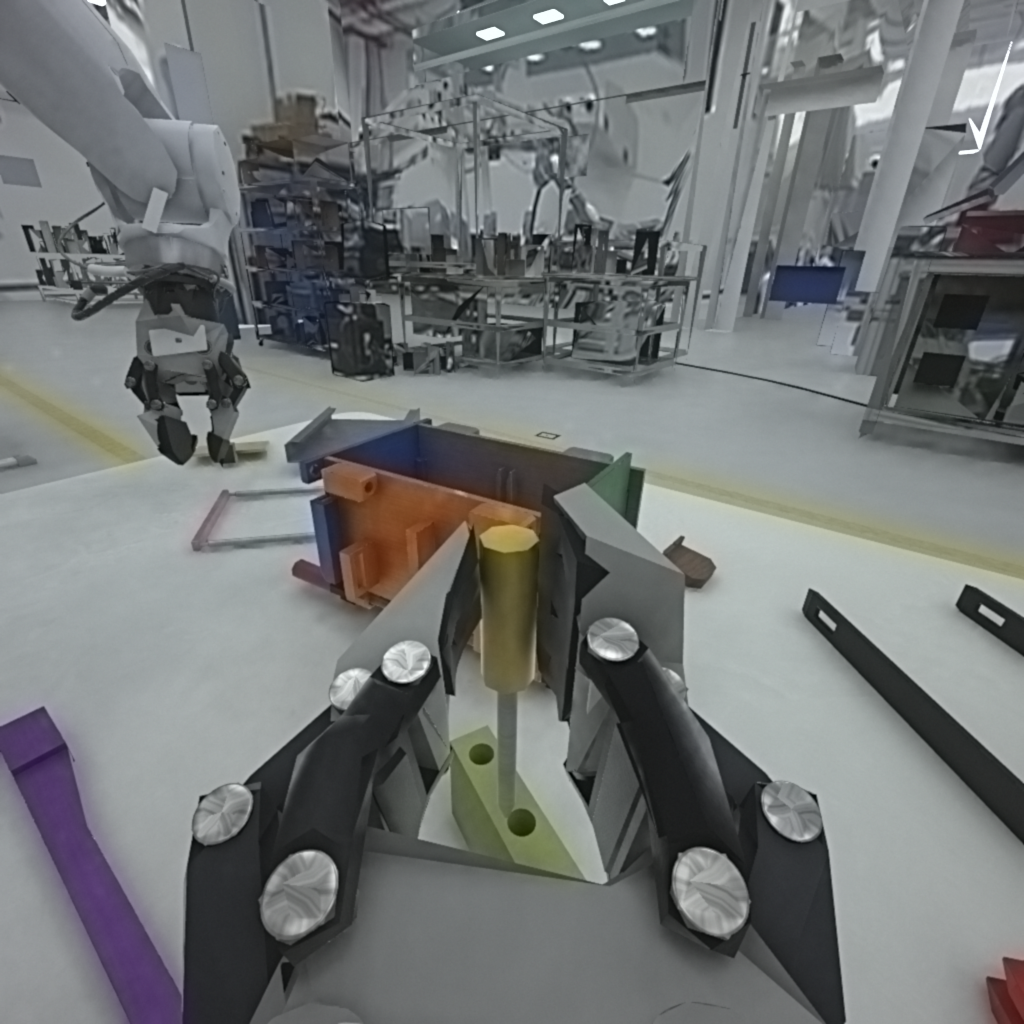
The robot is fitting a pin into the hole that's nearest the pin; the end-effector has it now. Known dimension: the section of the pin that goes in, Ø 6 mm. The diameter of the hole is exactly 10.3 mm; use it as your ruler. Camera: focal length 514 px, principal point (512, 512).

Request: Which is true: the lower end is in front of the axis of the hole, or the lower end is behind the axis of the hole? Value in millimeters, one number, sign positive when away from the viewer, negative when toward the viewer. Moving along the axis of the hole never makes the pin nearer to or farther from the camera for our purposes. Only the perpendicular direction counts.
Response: -6.8
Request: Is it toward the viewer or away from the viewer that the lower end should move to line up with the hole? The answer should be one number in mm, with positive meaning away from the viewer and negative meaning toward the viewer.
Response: +6.8
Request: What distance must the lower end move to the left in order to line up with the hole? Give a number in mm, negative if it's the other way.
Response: -5.4
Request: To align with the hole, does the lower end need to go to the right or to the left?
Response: Right
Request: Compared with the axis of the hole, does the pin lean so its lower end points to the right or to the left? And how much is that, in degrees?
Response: Right, 1 degree
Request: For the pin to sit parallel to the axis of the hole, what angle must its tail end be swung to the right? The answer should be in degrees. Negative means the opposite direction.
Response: +1
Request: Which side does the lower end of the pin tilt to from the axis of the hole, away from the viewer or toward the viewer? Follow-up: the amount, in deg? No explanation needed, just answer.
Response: Toward, 1 degree
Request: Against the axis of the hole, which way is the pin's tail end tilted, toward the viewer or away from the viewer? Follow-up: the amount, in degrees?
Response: Away, 1 degree
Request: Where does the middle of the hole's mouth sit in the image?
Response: (521, 822)
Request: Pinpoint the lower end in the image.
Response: (506, 815)
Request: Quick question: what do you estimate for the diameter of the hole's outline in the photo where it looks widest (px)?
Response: 29 px
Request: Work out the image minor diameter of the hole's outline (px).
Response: 28 px
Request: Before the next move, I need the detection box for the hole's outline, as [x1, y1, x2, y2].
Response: [507, 808, 536, 836]
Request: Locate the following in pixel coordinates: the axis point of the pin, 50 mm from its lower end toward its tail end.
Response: (507, 702)
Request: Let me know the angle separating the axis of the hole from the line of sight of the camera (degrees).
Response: 33 degrees
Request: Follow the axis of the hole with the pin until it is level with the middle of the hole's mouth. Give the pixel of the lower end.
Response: (505, 840)
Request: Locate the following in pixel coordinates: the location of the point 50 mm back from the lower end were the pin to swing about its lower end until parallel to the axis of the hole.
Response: (510, 704)
